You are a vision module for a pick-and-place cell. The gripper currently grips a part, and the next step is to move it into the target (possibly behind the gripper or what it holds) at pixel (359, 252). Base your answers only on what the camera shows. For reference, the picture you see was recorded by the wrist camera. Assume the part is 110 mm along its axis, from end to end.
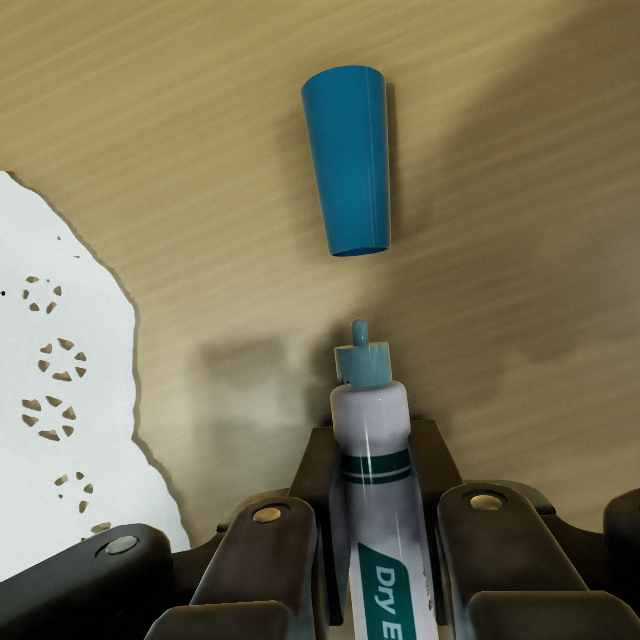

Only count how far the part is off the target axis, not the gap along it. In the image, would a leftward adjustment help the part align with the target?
No
